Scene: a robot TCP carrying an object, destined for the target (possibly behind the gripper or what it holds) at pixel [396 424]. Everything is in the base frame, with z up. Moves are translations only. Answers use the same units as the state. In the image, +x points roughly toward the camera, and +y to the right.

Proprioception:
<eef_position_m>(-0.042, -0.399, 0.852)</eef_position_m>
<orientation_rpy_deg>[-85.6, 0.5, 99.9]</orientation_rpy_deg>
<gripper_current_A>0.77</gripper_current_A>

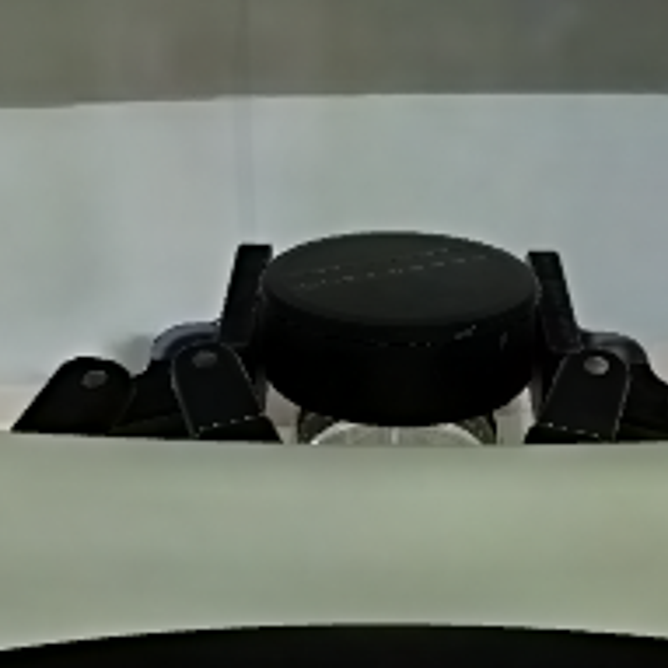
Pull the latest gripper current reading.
0.77 A
